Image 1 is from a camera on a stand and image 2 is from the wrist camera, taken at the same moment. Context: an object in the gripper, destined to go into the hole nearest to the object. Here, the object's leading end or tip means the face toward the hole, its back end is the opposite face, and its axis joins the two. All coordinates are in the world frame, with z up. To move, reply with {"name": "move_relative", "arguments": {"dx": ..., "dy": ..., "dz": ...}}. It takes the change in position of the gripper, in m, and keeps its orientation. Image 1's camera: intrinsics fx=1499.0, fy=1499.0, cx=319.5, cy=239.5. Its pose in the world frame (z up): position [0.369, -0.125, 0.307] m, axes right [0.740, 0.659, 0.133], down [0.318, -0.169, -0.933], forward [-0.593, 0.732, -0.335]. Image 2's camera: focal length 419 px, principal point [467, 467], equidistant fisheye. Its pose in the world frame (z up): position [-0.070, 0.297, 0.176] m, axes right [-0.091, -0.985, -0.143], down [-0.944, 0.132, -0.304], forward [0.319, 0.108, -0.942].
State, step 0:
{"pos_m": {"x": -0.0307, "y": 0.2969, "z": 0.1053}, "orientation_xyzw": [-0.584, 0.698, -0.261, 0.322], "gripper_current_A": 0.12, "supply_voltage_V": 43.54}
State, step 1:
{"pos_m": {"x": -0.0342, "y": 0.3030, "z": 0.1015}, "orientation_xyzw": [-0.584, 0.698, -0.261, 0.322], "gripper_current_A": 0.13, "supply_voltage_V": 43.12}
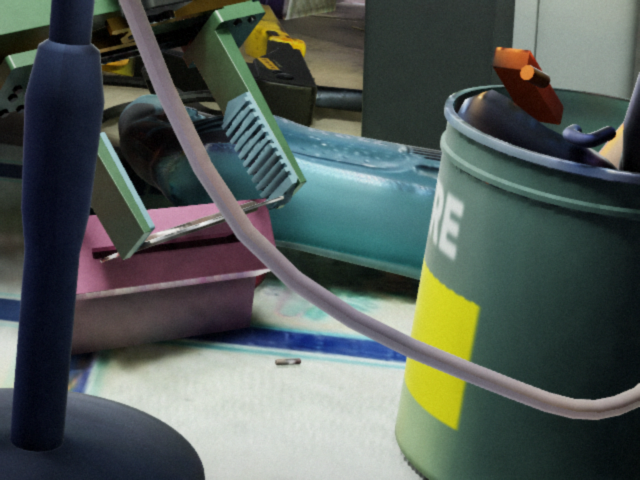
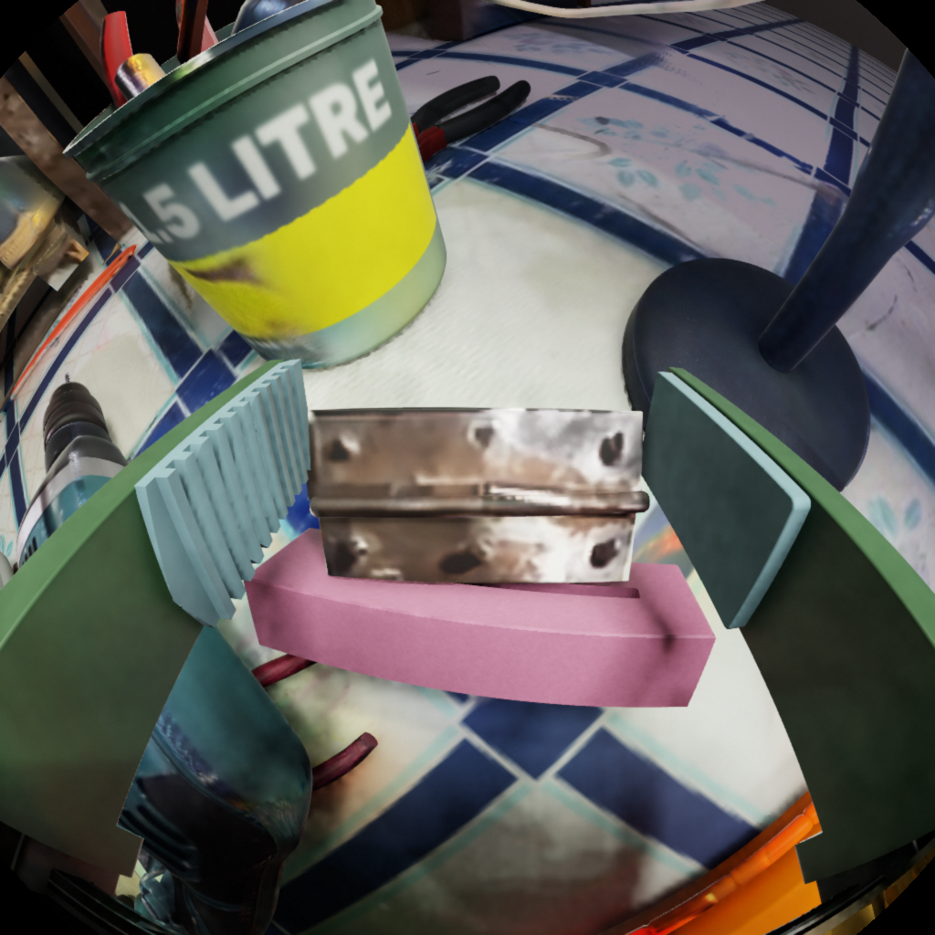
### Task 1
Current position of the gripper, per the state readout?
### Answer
{"x": -0.0342, "y": 0.3030, "z": 0.1015}
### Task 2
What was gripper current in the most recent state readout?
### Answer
0.13 A
